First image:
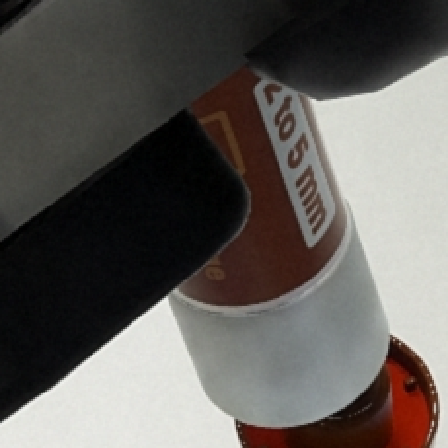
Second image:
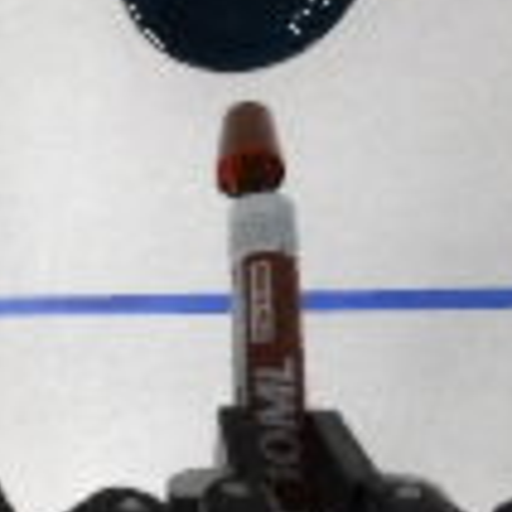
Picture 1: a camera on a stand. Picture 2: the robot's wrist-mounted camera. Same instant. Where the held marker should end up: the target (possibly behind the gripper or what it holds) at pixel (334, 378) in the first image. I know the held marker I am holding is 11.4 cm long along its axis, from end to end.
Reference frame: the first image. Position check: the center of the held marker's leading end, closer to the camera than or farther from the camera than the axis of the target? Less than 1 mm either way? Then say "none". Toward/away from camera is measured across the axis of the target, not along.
none

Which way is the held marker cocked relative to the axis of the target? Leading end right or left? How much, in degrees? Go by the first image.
11 degrees right

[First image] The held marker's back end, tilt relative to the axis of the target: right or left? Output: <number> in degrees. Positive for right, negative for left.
-11

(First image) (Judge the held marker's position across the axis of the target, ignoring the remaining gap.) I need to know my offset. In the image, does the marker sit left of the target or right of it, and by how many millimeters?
Left of it, 4 mm

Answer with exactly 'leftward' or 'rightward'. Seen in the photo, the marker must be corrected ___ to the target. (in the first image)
rightward

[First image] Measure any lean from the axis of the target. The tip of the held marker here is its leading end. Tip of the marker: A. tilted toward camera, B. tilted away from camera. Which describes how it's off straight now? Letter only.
A

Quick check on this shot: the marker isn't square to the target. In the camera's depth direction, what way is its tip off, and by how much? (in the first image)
Toward the camera, 9°

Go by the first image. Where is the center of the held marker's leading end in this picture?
(293,351)

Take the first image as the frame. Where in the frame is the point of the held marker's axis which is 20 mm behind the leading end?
(241,206)

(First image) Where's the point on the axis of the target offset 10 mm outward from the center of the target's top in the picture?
(332,320)

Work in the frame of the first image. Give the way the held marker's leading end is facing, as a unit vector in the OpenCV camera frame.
[0.25, 0.63, 0.74]

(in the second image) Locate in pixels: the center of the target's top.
(250,189)

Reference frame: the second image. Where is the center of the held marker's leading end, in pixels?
(261,211)

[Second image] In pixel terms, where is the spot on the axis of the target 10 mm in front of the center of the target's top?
(251,215)

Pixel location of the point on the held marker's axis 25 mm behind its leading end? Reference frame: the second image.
(265,296)

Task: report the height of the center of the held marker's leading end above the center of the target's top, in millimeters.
6

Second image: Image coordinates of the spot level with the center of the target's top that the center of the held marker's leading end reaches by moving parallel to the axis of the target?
(260,195)

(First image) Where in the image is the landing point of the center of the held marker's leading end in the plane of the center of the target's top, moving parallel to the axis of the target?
(295,385)

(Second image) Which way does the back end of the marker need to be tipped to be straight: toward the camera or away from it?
The back end needs to be tipped toward the camera.

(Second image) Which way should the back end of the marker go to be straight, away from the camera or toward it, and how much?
Toward the camera, 14 degrees.
